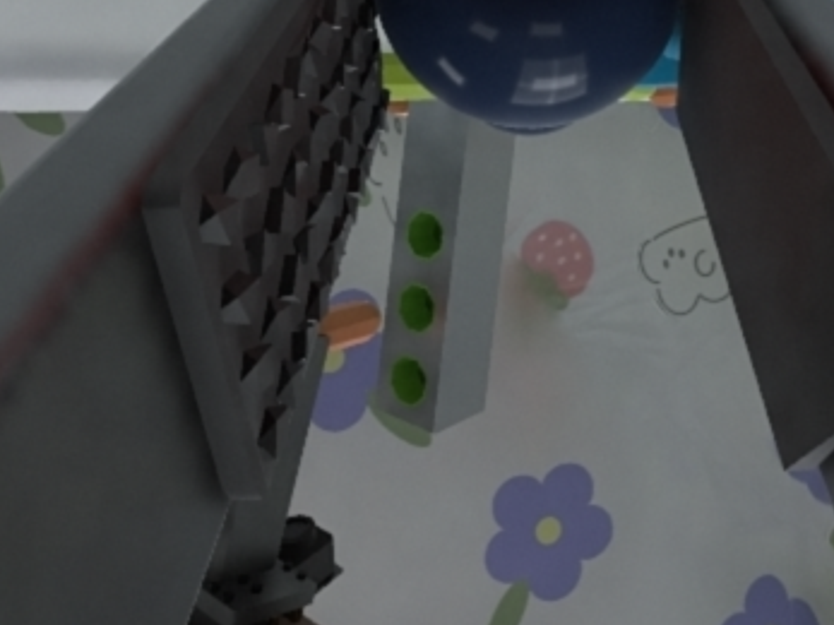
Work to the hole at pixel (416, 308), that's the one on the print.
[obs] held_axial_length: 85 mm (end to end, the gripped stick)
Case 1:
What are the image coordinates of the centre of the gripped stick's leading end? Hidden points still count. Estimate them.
(373, 317)
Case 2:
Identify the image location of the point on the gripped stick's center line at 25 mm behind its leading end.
(329, 329)
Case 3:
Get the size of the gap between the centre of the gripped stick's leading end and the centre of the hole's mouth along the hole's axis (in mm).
13.9 mm
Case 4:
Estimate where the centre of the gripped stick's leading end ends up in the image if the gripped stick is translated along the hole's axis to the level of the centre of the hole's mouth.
(395, 311)
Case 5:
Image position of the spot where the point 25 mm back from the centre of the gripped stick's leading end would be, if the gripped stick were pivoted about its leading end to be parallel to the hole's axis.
(329, 329)
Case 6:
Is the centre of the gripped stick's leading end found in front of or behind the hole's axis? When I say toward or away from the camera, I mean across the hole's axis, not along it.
behind
